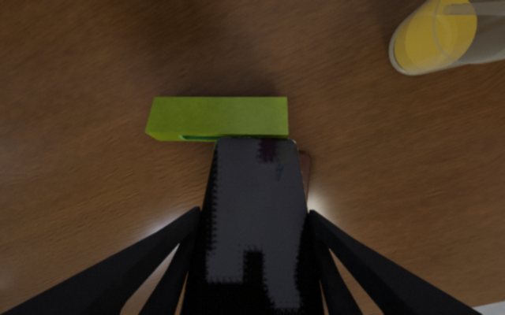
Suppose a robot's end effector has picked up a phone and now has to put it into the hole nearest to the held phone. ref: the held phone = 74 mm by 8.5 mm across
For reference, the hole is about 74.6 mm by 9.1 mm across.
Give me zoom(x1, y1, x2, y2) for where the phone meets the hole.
zoom(170, 75, 410, 315)
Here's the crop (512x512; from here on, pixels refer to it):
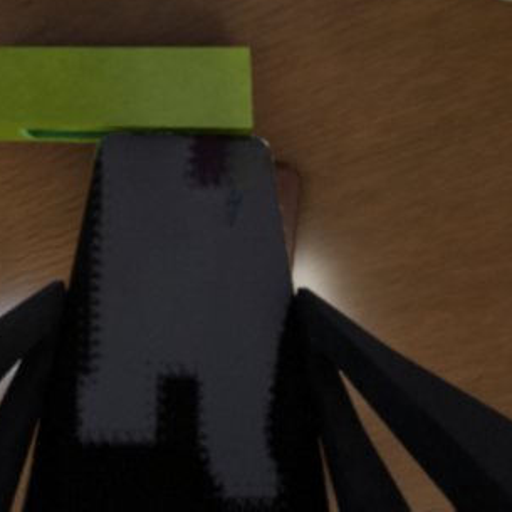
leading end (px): [183, 137]
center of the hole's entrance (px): [108, 135]
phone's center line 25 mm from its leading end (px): [182, 186]
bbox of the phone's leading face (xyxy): [110, 130, 259, 145]
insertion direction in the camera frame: [0.04, -0.96, 0.29]
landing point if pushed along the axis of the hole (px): [183, 134]
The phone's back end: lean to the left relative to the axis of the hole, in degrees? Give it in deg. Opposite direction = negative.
1
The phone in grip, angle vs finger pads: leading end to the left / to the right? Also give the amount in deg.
0°
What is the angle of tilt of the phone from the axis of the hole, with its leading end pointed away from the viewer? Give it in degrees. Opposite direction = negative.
16
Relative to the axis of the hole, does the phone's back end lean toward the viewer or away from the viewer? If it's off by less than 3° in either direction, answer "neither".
toward
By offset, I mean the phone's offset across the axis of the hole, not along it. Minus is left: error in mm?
34 mm
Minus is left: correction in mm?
-34 mm
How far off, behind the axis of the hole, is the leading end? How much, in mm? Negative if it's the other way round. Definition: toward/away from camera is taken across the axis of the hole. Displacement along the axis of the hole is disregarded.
-8
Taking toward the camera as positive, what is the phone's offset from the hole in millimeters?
8 mm
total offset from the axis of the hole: 35 mm
